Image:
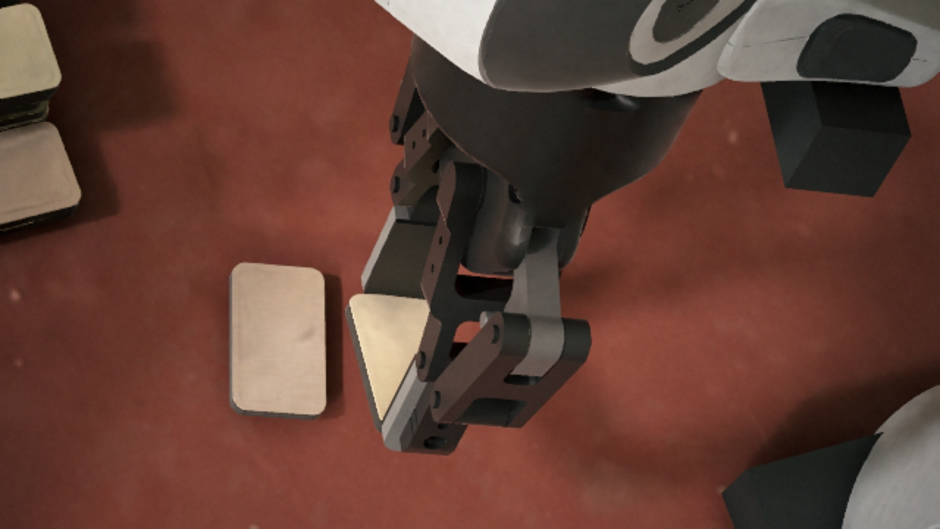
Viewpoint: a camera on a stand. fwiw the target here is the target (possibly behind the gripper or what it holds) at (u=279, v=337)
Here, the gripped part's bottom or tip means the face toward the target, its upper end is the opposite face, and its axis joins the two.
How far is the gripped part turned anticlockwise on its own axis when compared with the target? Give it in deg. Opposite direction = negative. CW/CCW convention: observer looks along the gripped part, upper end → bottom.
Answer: 7.2

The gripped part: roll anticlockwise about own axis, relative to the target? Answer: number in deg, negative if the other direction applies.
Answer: 7.2

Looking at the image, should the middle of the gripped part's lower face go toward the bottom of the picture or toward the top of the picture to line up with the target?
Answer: up

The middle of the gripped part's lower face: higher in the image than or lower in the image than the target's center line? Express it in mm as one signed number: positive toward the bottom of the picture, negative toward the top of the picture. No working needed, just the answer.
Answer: 19.9

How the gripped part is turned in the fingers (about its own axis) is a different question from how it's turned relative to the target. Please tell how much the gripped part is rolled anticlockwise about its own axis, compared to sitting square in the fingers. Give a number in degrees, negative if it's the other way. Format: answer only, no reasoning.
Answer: 6.4

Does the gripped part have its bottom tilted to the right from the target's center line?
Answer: no

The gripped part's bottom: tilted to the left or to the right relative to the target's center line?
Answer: left

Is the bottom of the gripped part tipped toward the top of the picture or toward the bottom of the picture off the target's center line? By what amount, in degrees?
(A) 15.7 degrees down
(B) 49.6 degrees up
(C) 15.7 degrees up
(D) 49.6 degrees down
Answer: A

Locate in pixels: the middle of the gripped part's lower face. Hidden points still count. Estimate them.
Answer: (404,369)

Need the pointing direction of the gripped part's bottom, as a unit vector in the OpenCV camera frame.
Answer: [-0.34, 0.61, 0.72]

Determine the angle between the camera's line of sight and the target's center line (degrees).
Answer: 25.3

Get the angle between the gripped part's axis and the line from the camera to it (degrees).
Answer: 42.1

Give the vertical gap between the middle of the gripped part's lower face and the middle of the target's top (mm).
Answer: 33.5

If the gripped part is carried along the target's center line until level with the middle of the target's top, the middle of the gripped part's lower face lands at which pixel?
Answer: (375,409)
